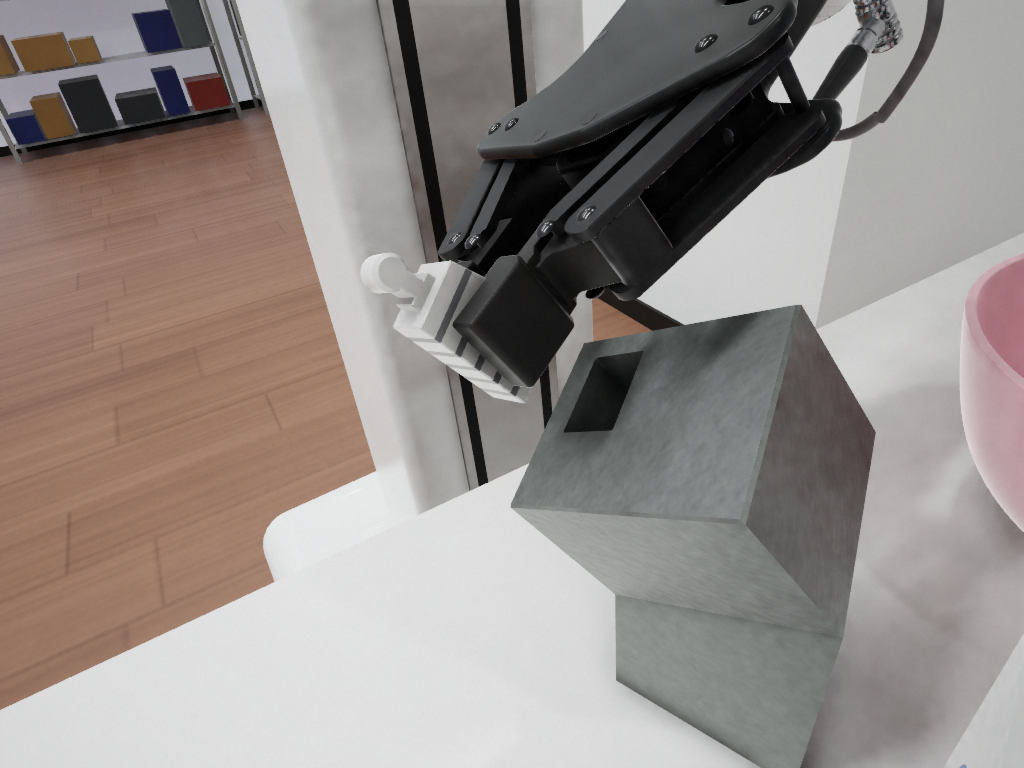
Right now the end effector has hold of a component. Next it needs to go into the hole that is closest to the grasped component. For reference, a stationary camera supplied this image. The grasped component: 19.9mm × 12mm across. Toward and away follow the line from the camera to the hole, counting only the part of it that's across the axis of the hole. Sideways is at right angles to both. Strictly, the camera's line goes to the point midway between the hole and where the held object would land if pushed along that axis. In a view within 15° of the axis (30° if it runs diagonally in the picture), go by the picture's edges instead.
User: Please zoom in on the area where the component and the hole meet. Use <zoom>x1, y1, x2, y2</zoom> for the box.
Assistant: <zoom>230, 110, 700, 580</zoom>
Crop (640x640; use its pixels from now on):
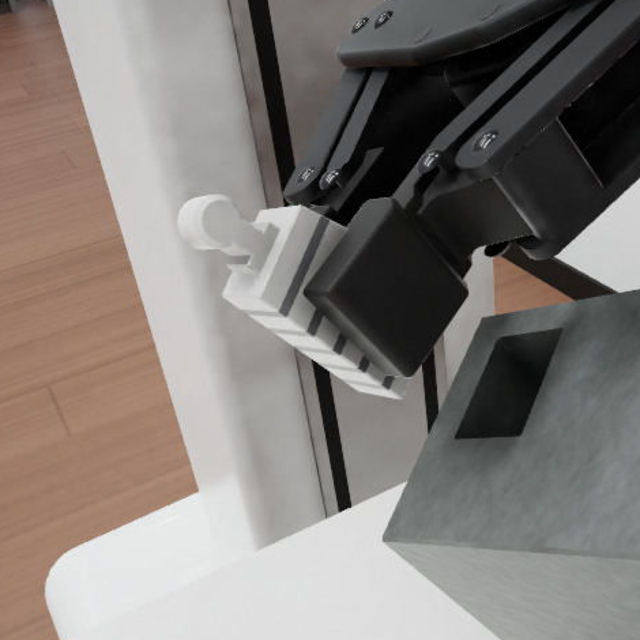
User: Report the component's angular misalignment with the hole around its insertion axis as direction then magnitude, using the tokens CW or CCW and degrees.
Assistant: CW 13.2
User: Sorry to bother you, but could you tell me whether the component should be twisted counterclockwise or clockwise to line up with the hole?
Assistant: Counterclockwise
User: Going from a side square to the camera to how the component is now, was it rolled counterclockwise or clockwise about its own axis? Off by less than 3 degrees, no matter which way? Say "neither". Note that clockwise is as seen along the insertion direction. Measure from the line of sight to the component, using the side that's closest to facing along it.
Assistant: counterclockwise
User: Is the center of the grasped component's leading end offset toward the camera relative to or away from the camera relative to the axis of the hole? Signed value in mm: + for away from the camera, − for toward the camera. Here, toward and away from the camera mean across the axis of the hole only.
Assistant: 0
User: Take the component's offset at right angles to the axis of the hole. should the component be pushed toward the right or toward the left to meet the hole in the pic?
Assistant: toward the right
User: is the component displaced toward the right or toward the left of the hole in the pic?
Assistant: toward the left
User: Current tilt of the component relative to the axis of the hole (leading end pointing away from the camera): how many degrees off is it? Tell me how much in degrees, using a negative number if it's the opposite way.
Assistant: 5.9
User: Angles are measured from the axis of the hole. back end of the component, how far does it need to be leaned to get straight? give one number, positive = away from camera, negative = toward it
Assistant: +5.9°
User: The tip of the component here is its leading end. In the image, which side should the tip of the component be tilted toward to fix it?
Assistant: Left
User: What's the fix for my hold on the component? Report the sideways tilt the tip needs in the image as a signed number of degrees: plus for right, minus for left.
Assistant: -12.6°
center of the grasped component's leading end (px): (404, 337)
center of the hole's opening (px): (508, 383)
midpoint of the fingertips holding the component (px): (317, 339)
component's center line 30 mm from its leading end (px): (247, 244)
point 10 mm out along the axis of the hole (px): (475, 346)
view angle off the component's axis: 56.4 degrees
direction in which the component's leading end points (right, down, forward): [0.73, 0.40, 0.55]
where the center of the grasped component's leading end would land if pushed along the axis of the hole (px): (477, 414)
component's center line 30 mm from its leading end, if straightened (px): (273, 201)
